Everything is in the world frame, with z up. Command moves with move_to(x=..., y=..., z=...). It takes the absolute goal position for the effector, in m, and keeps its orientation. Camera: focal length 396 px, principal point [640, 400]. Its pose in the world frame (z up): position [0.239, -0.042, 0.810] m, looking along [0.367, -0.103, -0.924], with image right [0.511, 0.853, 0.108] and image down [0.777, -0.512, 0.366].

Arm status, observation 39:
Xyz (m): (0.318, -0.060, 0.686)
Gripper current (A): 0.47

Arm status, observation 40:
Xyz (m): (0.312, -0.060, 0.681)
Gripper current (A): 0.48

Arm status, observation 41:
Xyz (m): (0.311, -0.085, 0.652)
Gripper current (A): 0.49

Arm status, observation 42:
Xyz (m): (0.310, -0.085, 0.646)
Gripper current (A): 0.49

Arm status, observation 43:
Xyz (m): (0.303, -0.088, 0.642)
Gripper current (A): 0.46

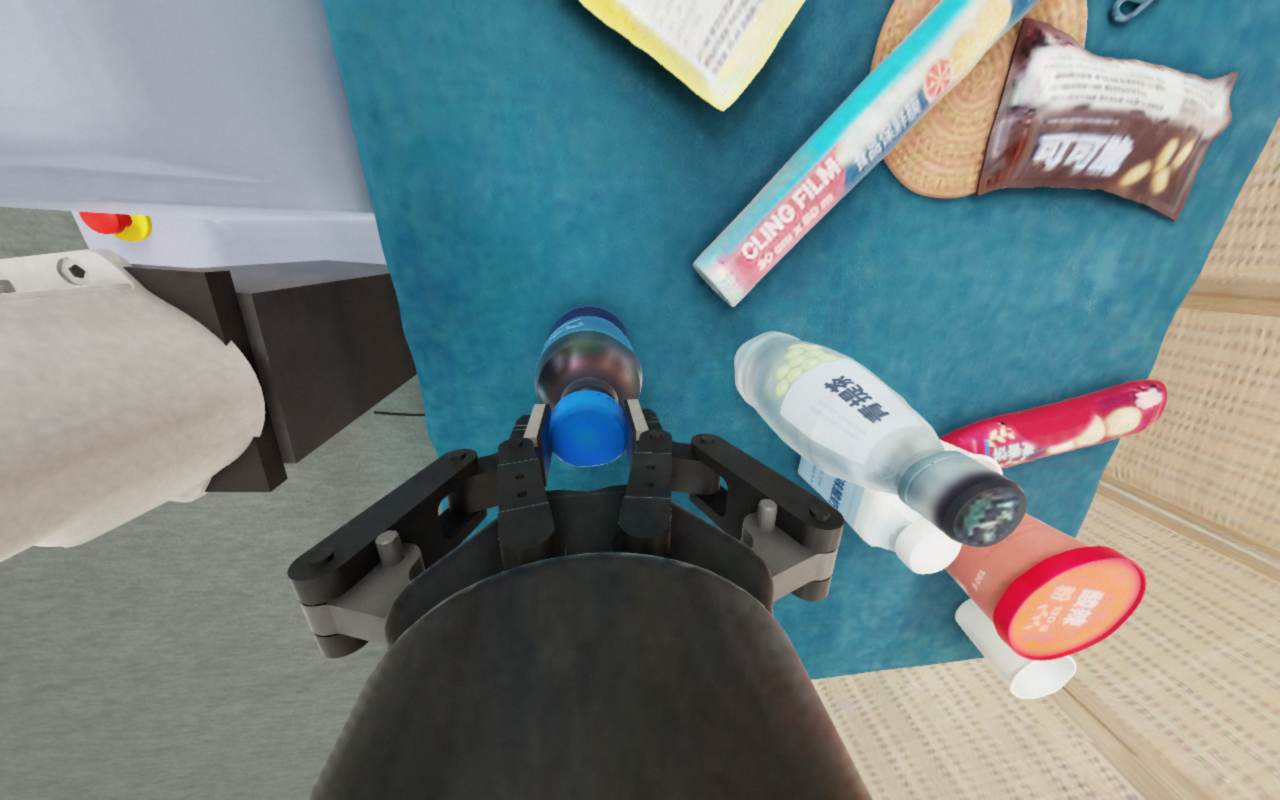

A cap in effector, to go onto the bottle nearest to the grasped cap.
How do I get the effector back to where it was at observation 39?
move_to(x=0.318, y=-0.060, z=0.686)

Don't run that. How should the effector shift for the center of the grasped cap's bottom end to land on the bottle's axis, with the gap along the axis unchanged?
move_to(x=0.302, y=-0.087, z=0.642)
